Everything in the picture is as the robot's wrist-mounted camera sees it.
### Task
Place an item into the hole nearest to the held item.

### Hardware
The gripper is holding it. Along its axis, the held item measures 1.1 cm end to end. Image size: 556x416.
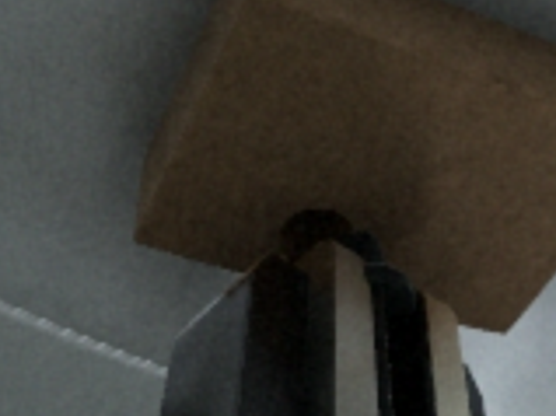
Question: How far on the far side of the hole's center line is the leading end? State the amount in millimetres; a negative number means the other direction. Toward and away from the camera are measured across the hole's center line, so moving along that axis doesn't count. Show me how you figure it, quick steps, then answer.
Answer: Leading end at (354, 246), hole at (315, 237)
Gap along the axis ≈ 0.6 mm
Pushed straight in, it lands at (354, 243)
Its miss has a component of 10.9 px further from the camera
Scale that way ≈ 6.21 px/mm
Offset = 10.9 / 6.21 = 1.8 mm
Answer: 1.8
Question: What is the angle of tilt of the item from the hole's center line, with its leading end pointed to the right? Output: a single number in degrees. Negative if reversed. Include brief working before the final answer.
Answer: Leading end at (354, 246)
10 mm back along its center line: (366, 309)
If it were straight, that would be at (365, 310)
The difference has a component of 1.3 px to the right
At about 9.5 px/mm, that's 1.3 / 9.5 = 0.1 mm
Its back end leans asin(0.1 / 10) = 1° that way, so its leading end points to the left
Answer: -1
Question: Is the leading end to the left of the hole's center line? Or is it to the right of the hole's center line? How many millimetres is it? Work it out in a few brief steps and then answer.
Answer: Leading end at (354, 246), hole at (315, 237)
Gap along the axis ≈ 0.6 mm
Pushed straight in, it lands at (354, 243)
Its miss has a component of 37.5 px to the right
Scale that way ≈ 8.8 px/mm
Offset = 37.5 / 8.8 = 4.3 mm
Answer: 4.3 mm right
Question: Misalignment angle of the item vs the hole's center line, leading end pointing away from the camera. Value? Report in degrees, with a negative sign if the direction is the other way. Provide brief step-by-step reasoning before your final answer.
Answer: Leading end at (354, 246)
10 mm back along its center line: (366, 309)
If it were straight, that would be at (365, 310)
The difference has a component of 1.0 px nearer to the camera
At about 6.08 px/mm, that's 1.0 / 6.08 = 0.2 mm
Its back end leans asin(0.2 / 10) = 1° that way, so its leading end points further from the camera
Answer: 1
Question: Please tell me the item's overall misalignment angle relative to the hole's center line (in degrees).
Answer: 1
